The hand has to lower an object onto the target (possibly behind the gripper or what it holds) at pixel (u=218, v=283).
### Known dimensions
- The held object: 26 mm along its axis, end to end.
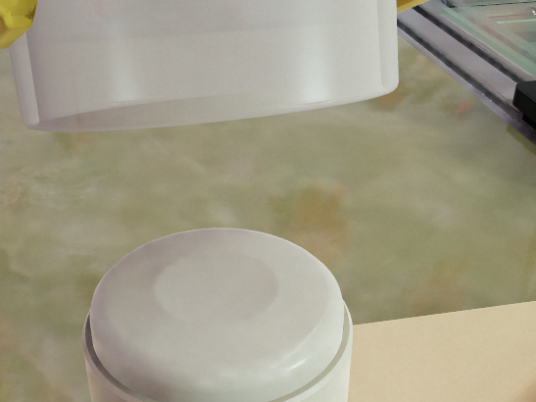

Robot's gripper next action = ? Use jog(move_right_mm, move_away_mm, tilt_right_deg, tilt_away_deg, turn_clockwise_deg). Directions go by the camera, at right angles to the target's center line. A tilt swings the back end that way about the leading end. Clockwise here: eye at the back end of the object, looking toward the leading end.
jog(0.3, 0.2, 5, -19, 0)
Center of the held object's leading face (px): (211, 106)
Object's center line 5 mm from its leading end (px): (203, 30)
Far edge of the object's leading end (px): (216, 95)
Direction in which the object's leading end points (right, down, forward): [0.10, 0.95, 0.29]
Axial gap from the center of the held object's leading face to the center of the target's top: 15.2 mm
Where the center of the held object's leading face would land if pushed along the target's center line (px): (214, 285)
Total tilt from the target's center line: 20°
